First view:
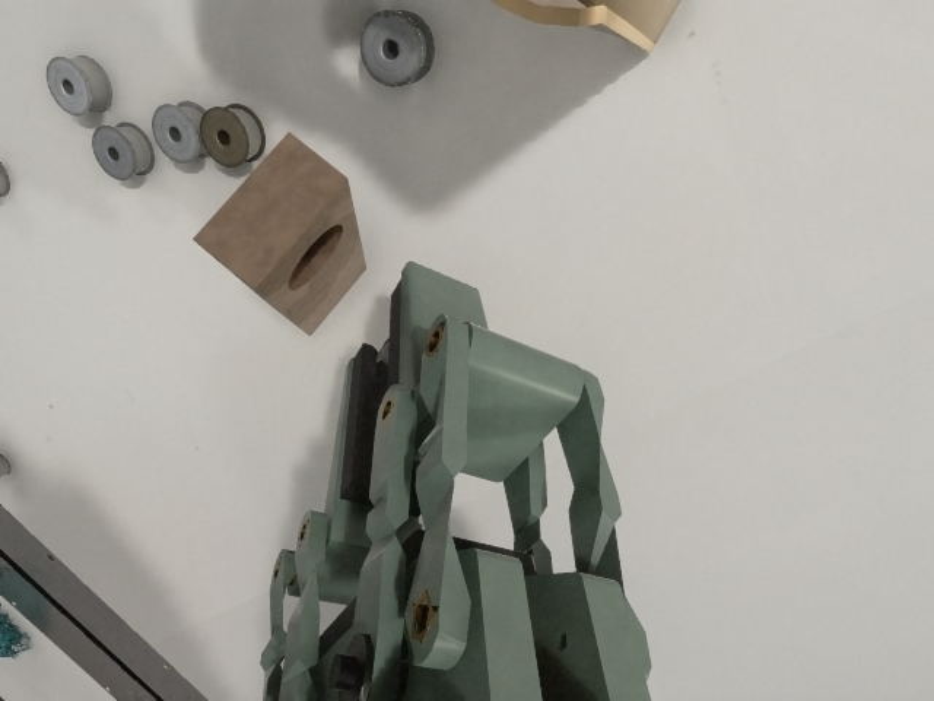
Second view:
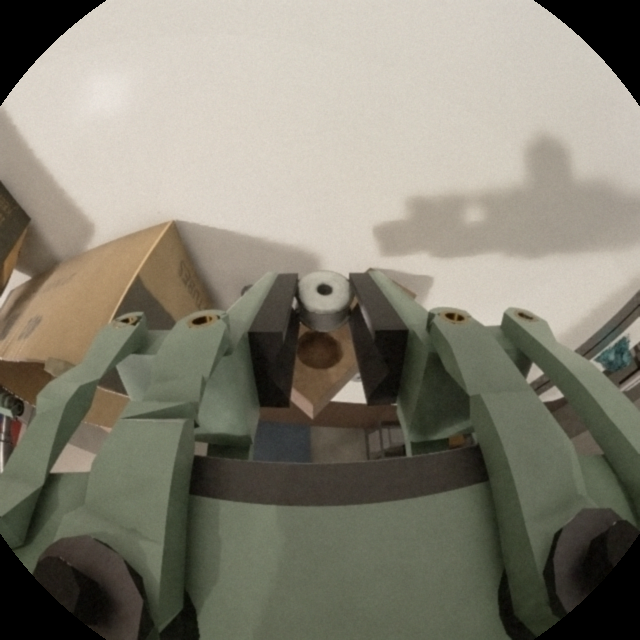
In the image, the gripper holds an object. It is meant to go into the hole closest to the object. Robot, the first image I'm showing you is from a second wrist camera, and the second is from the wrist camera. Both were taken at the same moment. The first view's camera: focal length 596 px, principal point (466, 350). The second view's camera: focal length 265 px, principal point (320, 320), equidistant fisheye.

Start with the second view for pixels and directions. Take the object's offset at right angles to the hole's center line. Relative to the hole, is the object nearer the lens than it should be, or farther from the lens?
Nearer

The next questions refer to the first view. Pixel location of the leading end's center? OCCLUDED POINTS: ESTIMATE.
(397, 329)

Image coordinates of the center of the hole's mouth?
(316, 258)

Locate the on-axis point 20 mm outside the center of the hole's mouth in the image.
(370, 300)

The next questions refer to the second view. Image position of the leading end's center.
(323, 310)

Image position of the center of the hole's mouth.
(320, 347)

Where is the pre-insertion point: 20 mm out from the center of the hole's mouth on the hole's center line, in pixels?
(321, 322)

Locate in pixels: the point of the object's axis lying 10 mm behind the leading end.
(324, 292)

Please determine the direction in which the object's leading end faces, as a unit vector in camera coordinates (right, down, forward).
[-0.03, 0.61, 0.79]

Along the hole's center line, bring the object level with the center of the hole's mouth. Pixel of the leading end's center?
(320, 352)

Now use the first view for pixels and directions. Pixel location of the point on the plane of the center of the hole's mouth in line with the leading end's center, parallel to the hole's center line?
(310, 261)
